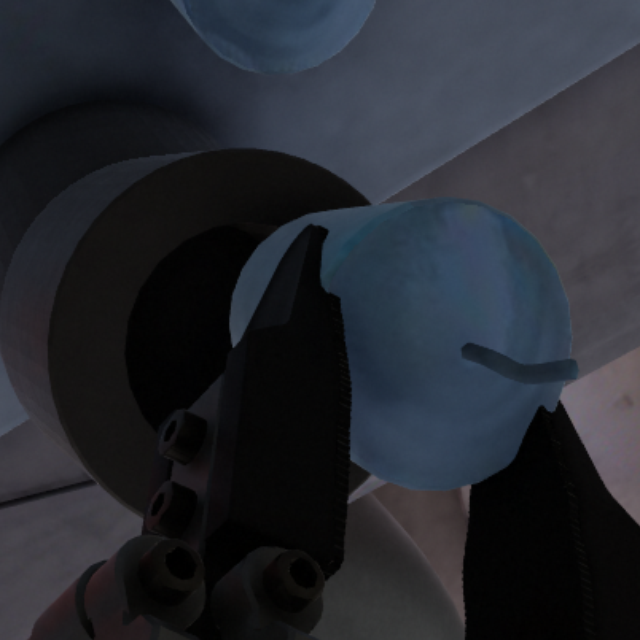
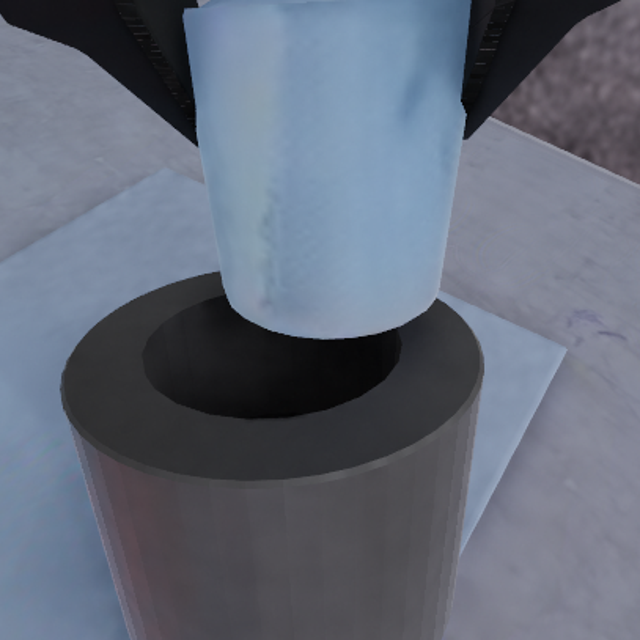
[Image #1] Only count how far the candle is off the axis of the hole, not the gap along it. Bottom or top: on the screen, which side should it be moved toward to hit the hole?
bottom

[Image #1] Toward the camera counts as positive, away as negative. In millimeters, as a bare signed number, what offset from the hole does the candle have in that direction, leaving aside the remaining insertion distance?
-10.2
